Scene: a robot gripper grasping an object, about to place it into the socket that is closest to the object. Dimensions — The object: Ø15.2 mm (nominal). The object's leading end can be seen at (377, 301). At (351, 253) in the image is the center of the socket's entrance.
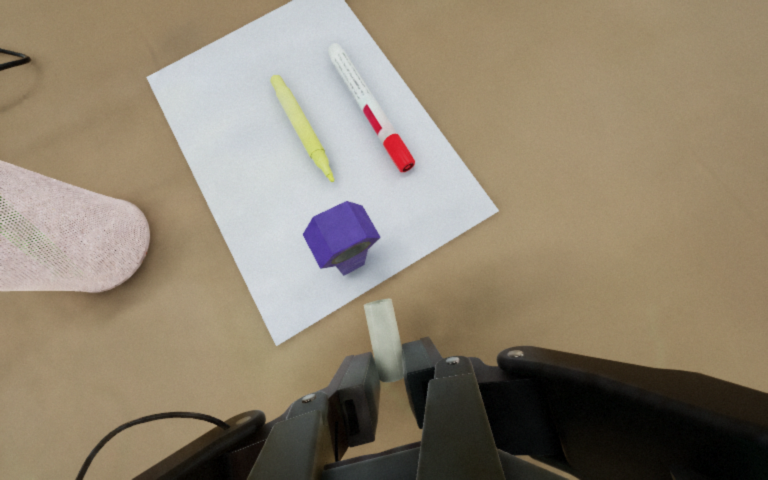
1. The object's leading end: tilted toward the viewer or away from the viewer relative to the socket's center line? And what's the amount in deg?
toward, 6.4°

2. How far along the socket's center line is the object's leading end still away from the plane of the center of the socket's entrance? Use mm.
30.8 mm

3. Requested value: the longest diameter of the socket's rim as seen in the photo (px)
37 px

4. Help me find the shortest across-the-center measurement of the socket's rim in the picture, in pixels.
8 px

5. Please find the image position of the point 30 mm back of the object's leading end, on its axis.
(389, 359)

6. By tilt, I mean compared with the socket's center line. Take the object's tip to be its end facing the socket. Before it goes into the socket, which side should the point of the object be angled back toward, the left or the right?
It should be angled back toward the left.

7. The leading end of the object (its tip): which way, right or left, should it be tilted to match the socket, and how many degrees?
Left, 16.8°

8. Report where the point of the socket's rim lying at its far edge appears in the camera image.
(353, 256)

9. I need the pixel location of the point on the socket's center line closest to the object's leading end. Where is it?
(377, 301)

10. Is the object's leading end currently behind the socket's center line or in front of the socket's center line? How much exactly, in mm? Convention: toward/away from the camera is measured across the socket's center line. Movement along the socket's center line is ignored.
Can't tell exactly from this view: somewhere between 11.0 mm in front and 1.0 mm behind. A closer look or another angle would help.

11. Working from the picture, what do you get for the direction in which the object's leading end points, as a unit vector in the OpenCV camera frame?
[-0.21, -0.97, 0.12]
